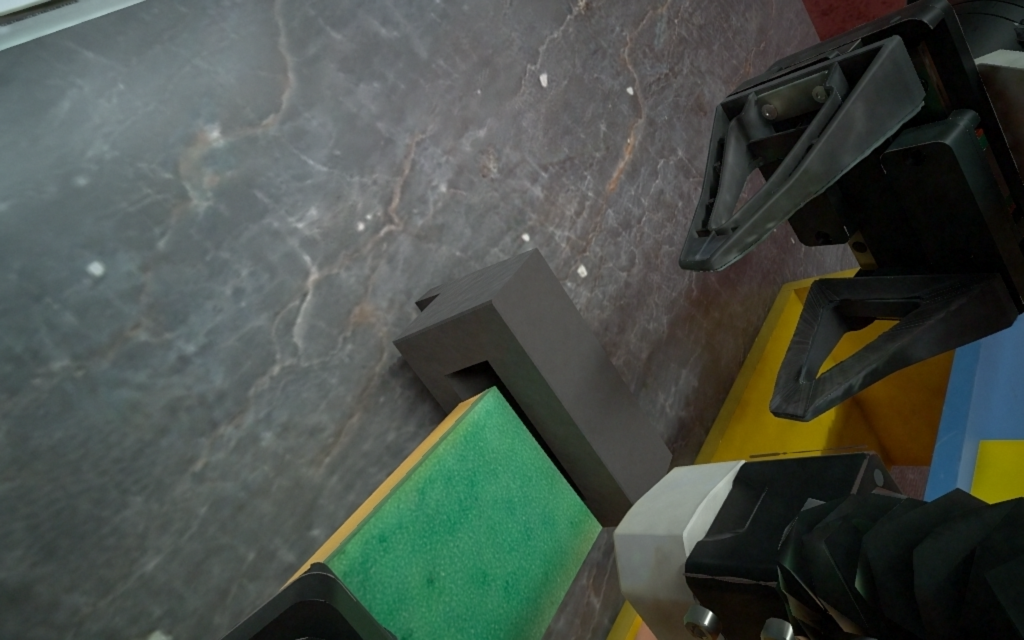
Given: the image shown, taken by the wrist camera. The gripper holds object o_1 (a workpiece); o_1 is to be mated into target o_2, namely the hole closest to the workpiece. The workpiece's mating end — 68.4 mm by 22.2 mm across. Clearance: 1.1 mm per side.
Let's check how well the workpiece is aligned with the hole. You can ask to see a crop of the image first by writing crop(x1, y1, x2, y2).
crop(270, 210, 700, 640)
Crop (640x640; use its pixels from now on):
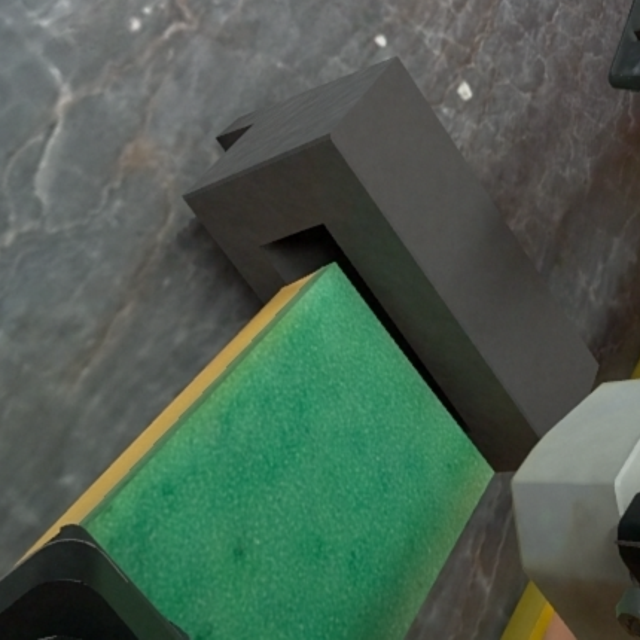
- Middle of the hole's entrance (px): [366, 339]
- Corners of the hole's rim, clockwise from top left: [257, 245], [323, 223], [473, 431], [404, 439]
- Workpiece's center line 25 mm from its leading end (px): [337, 446]
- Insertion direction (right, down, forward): [0.43, -0.55, 0.72]
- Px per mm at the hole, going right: 3.9
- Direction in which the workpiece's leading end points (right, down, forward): [0.50, -0.49, 0.71]
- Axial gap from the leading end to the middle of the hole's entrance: 4.7 mm
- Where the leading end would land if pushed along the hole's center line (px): [395, 364]
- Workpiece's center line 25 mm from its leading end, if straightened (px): [345, 452]

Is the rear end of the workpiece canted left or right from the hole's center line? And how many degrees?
5 degrees left

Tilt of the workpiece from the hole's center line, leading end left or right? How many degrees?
5 degrees right

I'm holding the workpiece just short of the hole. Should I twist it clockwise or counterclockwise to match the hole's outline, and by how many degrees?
Clockwise, 7 degrees.

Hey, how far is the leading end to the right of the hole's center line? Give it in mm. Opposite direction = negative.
9.7

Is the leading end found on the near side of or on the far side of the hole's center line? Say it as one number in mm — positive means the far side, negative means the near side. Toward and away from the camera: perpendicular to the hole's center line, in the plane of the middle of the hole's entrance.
2.4
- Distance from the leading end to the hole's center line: 10.0 mm
